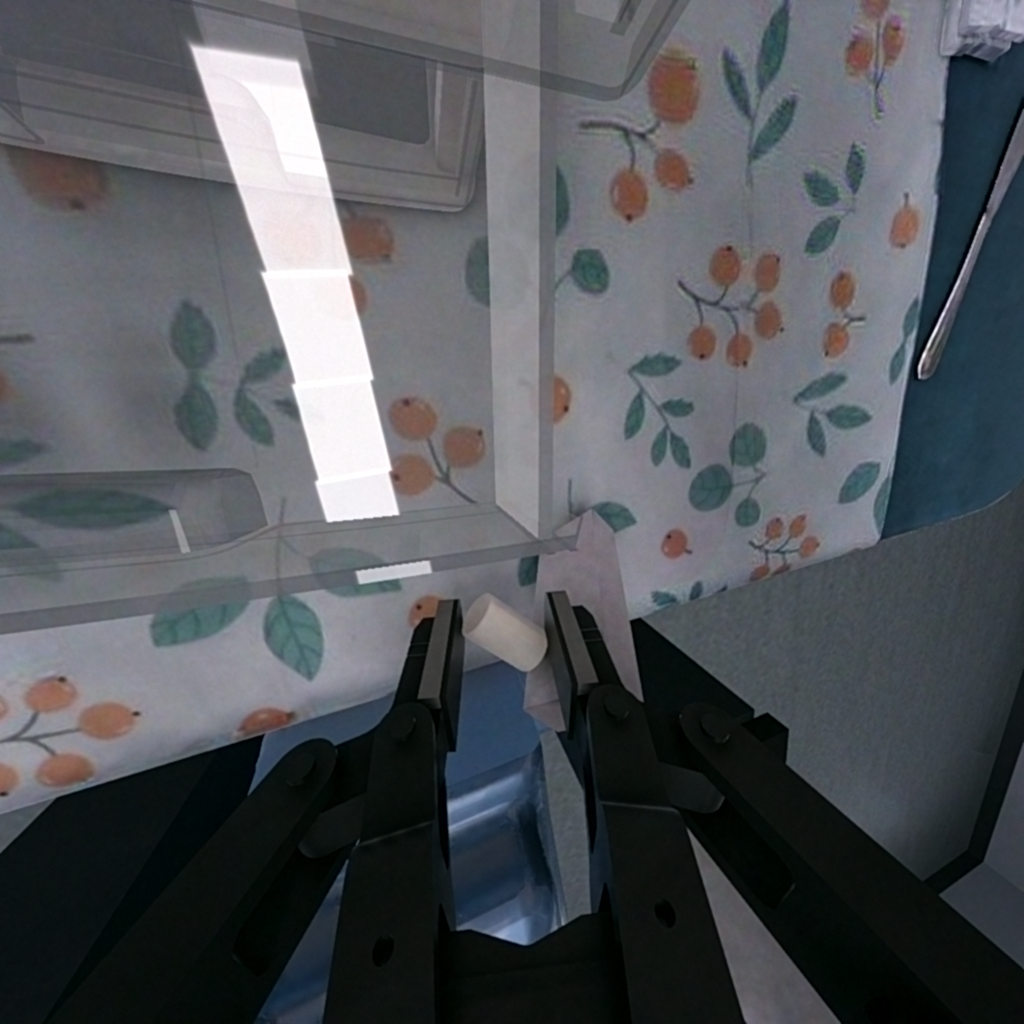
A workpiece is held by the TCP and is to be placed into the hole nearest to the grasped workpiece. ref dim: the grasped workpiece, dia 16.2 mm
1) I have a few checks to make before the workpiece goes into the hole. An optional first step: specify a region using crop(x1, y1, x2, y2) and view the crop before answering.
crop(470, 560, 630, 720)
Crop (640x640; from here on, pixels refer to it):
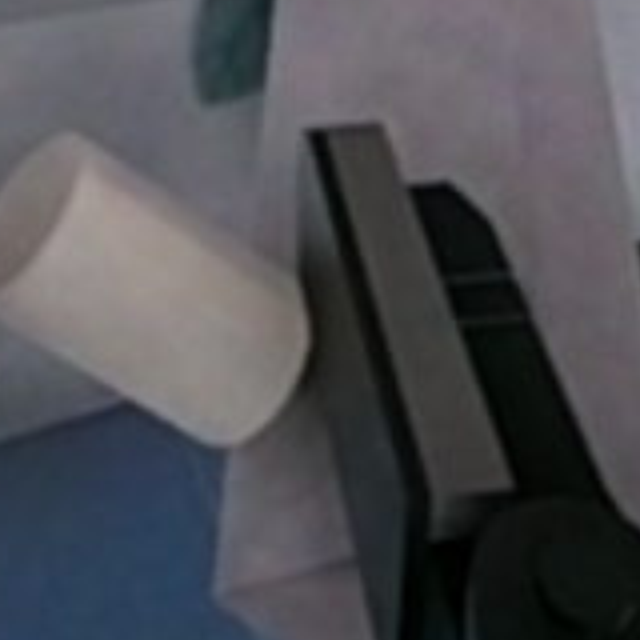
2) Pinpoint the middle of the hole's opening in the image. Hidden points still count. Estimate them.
x=351, y=354
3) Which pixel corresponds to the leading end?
x=252, y=359
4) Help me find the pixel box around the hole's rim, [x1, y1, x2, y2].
[281, 268, 426, 448]
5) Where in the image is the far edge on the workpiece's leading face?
x=214, y=328
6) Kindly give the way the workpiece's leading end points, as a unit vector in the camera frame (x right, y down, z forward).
[0.75, 0.59, 0.30]
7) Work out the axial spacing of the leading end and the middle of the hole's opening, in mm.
9 mm
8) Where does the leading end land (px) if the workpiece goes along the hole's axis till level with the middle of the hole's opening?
x=319, y=408
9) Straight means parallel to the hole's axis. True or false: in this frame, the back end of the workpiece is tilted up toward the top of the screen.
False
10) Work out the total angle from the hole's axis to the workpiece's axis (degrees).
5 degrees
